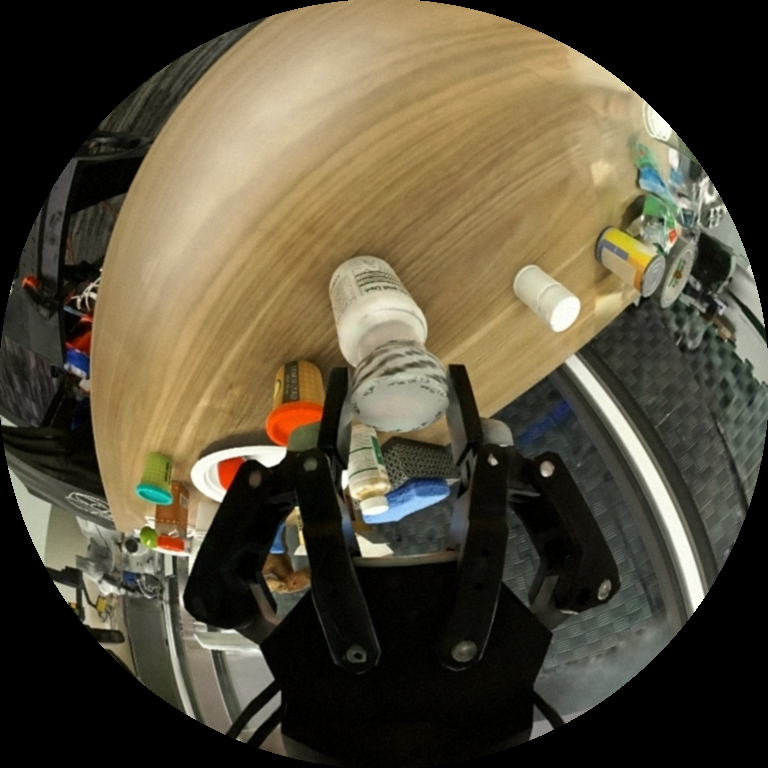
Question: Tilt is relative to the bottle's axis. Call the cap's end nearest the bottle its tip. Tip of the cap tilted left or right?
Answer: Right

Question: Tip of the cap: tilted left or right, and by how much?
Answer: Right by 14°
